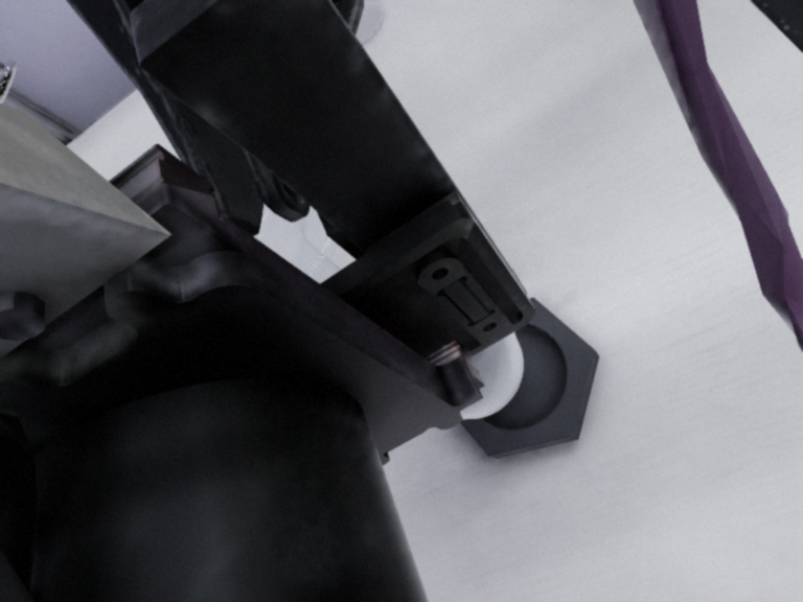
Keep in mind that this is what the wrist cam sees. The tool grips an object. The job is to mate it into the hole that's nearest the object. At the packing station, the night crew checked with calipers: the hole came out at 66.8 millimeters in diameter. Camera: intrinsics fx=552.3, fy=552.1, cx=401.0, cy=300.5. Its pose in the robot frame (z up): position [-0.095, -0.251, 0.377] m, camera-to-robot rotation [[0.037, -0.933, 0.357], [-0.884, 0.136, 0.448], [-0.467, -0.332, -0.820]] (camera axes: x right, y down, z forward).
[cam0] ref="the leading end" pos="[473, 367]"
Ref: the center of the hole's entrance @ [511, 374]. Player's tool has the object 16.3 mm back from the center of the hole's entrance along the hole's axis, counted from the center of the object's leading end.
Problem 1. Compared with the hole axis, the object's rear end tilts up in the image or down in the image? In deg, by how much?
0°

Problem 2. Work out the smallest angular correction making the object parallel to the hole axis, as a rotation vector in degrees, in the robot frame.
[0, 0, 0]

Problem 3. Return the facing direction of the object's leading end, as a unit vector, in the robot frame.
[0.01, 0.01, -1.00]

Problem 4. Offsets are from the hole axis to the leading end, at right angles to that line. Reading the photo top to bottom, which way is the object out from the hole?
Toward the top

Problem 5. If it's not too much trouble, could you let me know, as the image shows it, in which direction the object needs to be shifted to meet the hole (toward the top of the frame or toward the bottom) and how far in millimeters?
Toward the bottom of the frame, 2.8 mm

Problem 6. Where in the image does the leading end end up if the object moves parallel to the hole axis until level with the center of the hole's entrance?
[482, 373]

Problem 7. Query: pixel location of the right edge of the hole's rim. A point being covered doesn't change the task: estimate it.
[566, 367]

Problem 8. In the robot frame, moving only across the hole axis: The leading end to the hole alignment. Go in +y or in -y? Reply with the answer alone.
-y

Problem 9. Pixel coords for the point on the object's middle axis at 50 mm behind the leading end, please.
[440, 345]
